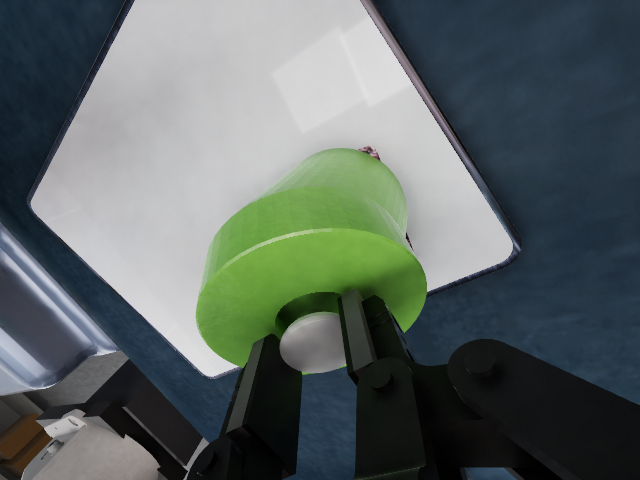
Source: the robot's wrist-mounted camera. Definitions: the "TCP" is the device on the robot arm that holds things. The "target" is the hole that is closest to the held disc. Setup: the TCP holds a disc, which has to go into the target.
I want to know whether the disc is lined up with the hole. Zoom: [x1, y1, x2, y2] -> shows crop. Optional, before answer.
[240, 230, 380, 370]
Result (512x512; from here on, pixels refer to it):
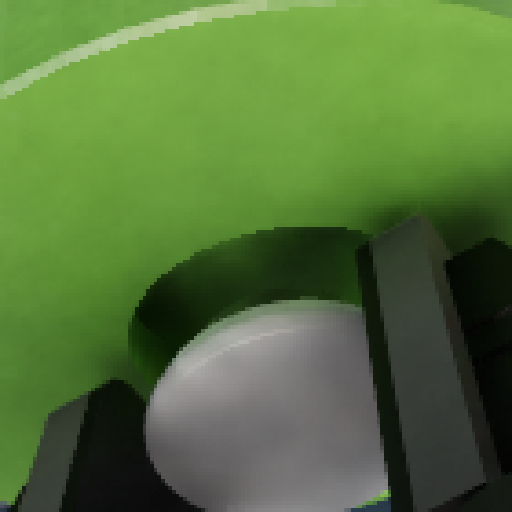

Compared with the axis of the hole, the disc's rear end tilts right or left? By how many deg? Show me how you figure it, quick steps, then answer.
Leading end at [285, 357]
10 mm back along its center line: [298, 438]
If it were straight, that would be at [301, 448]
The difference has a component of 1.3 px left
At about 10.63 px/mm, that's 1.3 / 10.63 = 0.1 mm
Its rear end leans asin(0.1 / 10) = 1° that way, so its leading end points right
Final answer: left, 1°

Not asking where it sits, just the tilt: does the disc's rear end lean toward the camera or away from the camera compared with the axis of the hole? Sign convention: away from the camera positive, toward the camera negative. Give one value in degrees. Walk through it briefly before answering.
Leading end at [285, 357]
10 mm back along its center line: [298, 438]
If it were straight, that would be at [301, 448]
The difference has a component of 8.7 px toward the camera
At about 5.49 px/mm, that's 8.7 / 5.49 = 1.6 mm
Its rear end leans asin(1.6 / 10) = 9° that way, so its leading end points away from the camera
Final answer: -9

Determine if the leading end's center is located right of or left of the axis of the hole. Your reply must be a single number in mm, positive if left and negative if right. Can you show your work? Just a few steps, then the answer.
Leading end at [285, 357], hole at [282, 327]
Gap along the axis ≈ 3.7 mm
Pushed straight in, it lands at [280, 327]
Its miss has a component of 1.9 px left
Scale that way ≈ 9.63 px/mm
Offset = 1.9 / 9.63 = 0.2 mm
Final answer: +0.2
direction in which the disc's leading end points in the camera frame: [-0.13, -0.51, 0.85]
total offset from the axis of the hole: 0.2 mm
